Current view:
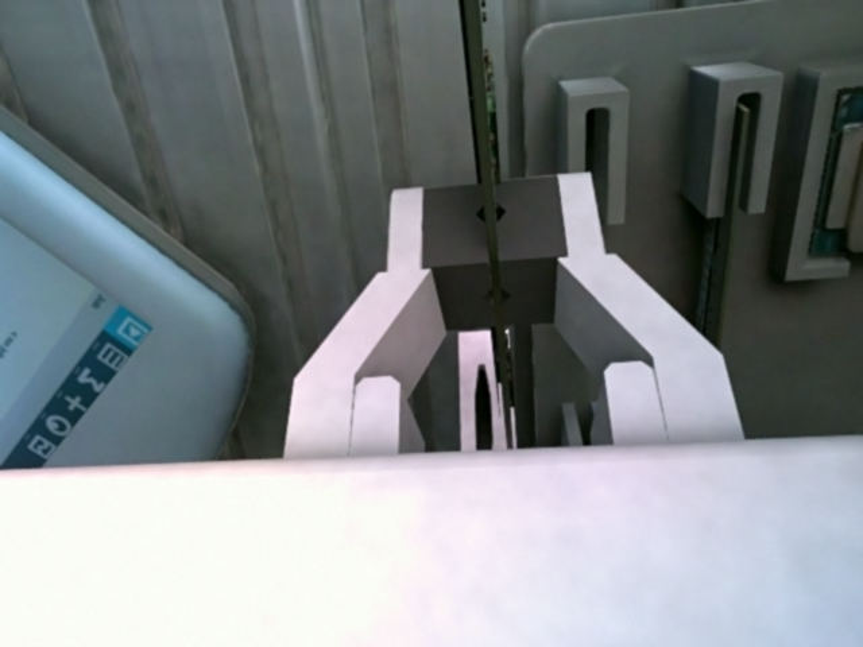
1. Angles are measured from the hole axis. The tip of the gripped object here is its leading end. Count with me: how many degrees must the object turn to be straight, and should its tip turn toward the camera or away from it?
5 degrees, away from the camera.
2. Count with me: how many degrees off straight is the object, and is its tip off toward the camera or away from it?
5 degrees, toward the camera.
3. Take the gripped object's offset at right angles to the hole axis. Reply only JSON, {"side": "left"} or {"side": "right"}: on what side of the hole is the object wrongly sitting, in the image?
{"side": "right"}
